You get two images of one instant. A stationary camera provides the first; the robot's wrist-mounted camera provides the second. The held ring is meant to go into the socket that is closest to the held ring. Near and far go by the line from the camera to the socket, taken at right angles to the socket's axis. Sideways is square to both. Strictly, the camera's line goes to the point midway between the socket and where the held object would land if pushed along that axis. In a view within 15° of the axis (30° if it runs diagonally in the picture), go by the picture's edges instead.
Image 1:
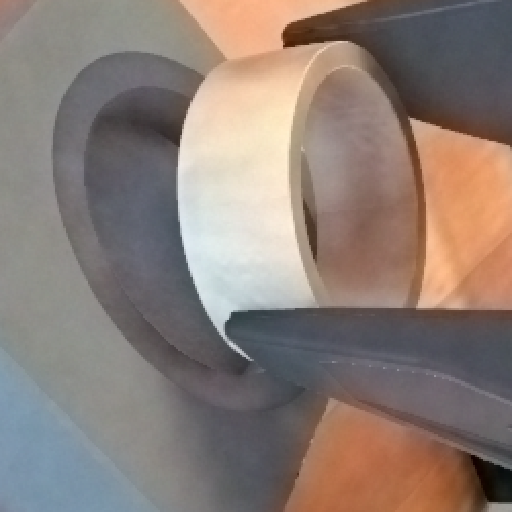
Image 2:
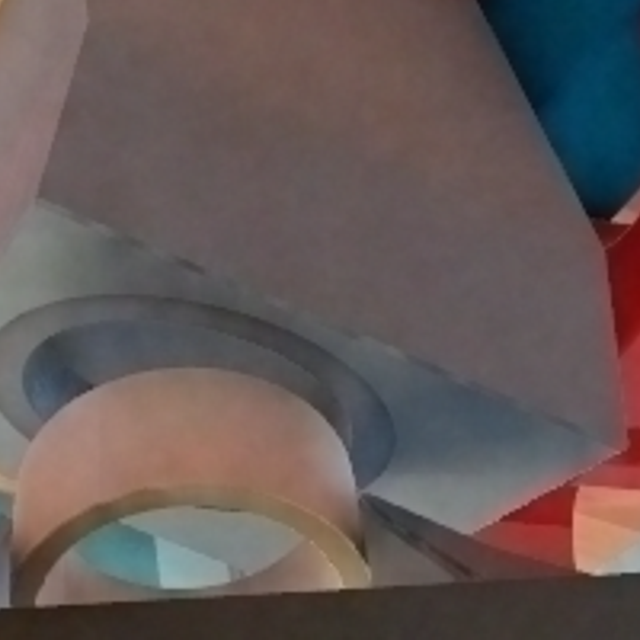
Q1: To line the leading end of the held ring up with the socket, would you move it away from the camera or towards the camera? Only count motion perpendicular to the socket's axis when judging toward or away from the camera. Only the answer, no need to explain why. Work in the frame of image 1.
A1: away
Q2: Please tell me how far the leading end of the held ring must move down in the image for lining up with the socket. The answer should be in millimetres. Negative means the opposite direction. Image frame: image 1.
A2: -2
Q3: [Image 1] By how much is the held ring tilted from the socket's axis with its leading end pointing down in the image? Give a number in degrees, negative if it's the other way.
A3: -19
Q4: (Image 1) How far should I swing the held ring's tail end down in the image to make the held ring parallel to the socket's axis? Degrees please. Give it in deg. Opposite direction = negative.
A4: -19
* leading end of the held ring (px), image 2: (184, 492)
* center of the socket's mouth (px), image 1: (202, 227)
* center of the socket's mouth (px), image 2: (183, 413)
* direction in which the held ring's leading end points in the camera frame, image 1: [-0.87, 0.07, 0.49]
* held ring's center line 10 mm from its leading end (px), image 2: (188, 572)
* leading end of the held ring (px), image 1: (258, 211)
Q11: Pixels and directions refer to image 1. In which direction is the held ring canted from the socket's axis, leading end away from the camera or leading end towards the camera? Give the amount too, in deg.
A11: 3° towards
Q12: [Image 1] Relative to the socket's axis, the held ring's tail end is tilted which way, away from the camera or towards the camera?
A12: away
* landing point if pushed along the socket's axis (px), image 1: (206, 240)
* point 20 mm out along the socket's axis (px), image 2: (155, 588)
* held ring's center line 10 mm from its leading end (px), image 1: (327, 203)
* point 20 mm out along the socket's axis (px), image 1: (315, 165)
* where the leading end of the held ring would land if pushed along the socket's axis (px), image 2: (197, 412)
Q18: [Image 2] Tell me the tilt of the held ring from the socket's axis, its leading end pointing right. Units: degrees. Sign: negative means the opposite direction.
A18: -10
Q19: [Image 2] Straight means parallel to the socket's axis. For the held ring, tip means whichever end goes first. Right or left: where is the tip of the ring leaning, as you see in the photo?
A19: left
